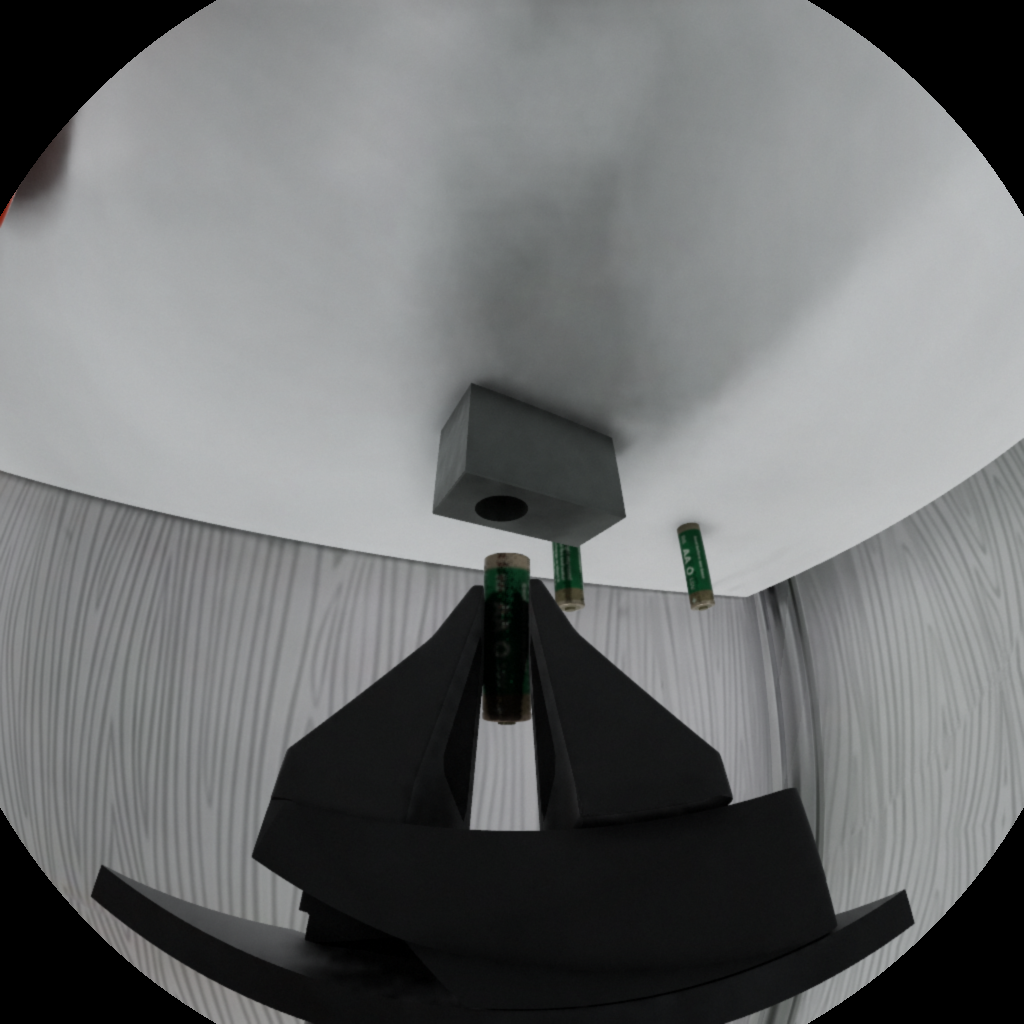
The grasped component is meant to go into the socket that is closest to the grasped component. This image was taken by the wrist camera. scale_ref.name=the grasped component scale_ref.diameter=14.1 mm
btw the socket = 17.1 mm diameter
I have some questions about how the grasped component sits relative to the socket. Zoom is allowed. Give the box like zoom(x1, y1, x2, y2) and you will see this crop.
zoom(350, 440, 640, 730)
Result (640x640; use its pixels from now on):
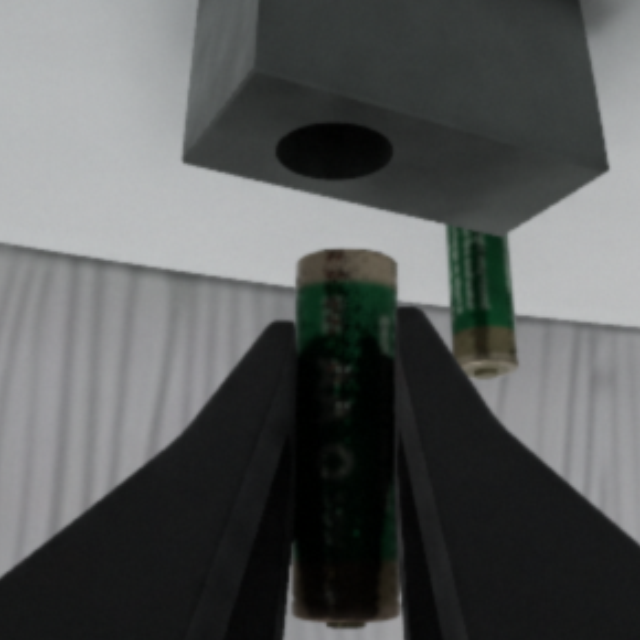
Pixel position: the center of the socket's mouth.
(334, 152)
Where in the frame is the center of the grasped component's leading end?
(346, 259)
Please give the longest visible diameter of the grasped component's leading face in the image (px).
101 px
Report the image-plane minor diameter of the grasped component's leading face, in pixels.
29 px
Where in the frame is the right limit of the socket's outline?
(393, 152)
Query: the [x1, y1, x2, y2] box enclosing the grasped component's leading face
[296, 244, 396, 273]
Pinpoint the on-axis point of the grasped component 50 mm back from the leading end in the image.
(346, 624)
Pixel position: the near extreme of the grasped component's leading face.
(346, 244)
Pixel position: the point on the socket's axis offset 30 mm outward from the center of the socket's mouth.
(334, 352)
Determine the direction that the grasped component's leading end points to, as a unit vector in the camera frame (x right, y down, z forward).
[0.00, -0.92, 0.39]
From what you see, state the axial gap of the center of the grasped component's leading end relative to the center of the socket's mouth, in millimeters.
15.9 mm
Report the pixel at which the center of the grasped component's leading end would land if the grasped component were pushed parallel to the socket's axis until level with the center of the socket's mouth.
(345, 159)
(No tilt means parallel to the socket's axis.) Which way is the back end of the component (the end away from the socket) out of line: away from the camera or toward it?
Away from the camera
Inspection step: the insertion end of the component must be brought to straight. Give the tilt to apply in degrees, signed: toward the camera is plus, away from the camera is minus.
-6°
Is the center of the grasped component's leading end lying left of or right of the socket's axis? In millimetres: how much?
right, 1.7 mm
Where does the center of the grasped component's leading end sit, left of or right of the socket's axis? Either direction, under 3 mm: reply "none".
none
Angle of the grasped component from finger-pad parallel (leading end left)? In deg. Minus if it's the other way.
0
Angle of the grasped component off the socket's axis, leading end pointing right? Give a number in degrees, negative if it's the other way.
1
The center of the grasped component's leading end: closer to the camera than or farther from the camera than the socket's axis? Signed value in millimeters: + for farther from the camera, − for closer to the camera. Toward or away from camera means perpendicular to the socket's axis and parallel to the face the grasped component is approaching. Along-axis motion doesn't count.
2.1
